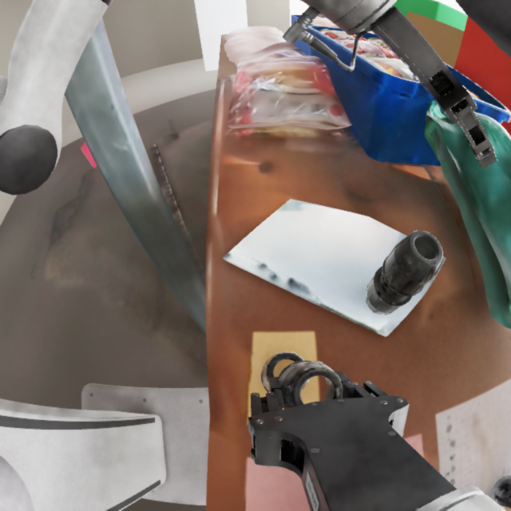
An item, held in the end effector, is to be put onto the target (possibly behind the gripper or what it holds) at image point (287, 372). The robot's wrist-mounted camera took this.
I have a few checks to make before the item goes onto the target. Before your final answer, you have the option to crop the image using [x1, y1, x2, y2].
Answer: [240, 330, 350, 440]
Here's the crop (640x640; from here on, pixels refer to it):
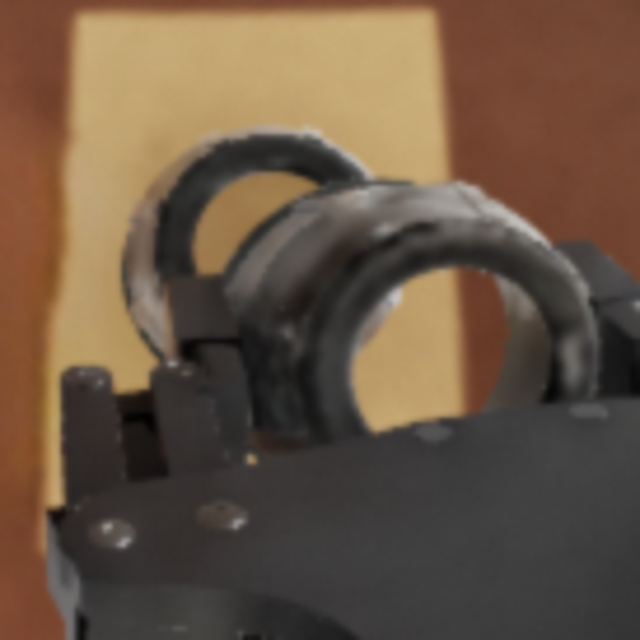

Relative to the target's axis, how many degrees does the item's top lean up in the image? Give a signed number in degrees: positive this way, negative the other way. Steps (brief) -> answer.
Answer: Bottom at (370, 338)
30 mm back along its center line: (422, 356)
If it were straight, that would be at (401, 330)
The difference has a component of 27.2 px down in the image
At about 7.92 px/mm, that's 27.2 / 7.92 = 3.4 mm
Its top leans asin(3.4 / 30) = 7° that way, so its bottom points up in the image
=> -7

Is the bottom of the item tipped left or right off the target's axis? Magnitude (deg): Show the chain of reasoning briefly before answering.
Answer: Bottom at (370, 338)
30 mm back along its center line: (422, 356)
If it were straight, that would be at (401, 330)
The difference has a component of 19.7 px right
At about 8.23 px/mm, that's 19.7 / 8.23 = 2.4 mm
Its top leans asin(2.4 / 30) = 5° that way, so its bottom points left
=> 5° left

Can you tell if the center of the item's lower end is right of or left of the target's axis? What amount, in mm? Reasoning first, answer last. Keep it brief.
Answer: Bottom at (370, 338), target at (273, 245)
Gap along the axis ≈ 6.3 mm
Pushed straight on, it lands at (364, 340)
Its miss has a component of 87.9 px right
Scale that way ≈ 6.92 px/mm
Offset = 87.9 / 6.92 = 12.7 mm
=> 12.7 mm right

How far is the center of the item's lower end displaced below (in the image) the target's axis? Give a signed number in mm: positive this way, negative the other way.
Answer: +15.0
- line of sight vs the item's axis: 13°
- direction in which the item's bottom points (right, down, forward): [-0.03, 0.43, 0.90]
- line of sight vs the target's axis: 7°
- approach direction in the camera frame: [0.05, 0.53, 0.85]
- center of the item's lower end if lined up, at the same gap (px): (276, 241)
